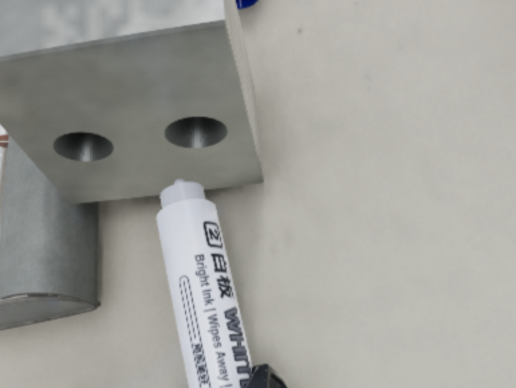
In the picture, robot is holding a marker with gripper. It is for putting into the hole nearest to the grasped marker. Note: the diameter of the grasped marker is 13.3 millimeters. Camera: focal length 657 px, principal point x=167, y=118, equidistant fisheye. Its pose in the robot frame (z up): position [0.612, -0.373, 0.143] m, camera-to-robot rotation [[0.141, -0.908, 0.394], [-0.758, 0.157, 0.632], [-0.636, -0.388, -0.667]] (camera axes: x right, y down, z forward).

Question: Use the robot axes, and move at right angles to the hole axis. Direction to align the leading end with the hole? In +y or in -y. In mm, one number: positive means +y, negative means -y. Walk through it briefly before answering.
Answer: Move right ≈ 4.3 mm, along [0.16, -0.78, -0.60]
Move away from the camera ≈ -0.8 mm, along [-0.12, 0.59, -0.80]
y: 4.3 × -0.78 + -0.8 × 0.59 = -3.8 mm
So: -3.8
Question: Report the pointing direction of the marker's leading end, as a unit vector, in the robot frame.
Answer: [0.94, 0.33, 0.09]
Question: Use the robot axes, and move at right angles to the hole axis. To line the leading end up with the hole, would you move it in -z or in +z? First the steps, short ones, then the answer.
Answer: Move right ≈ 4.3 mm, along [0.16, -0.78, -0.60]
Move away from the camera ≈ -0.8 mm, along [-0.12, 0.59, -0.80]
z: 4.3 × -0.6 + -0.8 × -0.8 = -1.9 mm
So: -z
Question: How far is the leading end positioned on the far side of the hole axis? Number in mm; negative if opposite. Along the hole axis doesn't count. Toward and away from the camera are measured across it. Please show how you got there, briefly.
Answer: Leading end at x=178, y=179, hole at x=196, y=133
Gap along the axis ≈ 11.5 mm
Pushed straight in, it lands at x=177, y=135
Its miss has a component of 1.7 px away from the camera
Scale that way ≈ 2.1 px/mm
Offset = 1.7 / 2.1 = 0.8 mm
So: 0.8
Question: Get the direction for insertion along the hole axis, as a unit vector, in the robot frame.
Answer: [0.98, 0.20, 0.00]
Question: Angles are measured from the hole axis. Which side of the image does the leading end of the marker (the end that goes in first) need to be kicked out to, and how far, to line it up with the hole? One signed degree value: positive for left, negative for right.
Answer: -9°
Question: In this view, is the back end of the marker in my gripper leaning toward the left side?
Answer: No
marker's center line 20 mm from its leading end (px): x=196, y=261
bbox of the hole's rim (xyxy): [164, 116, 227, 148]
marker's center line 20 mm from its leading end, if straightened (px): x=181, y=263
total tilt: 9 deg
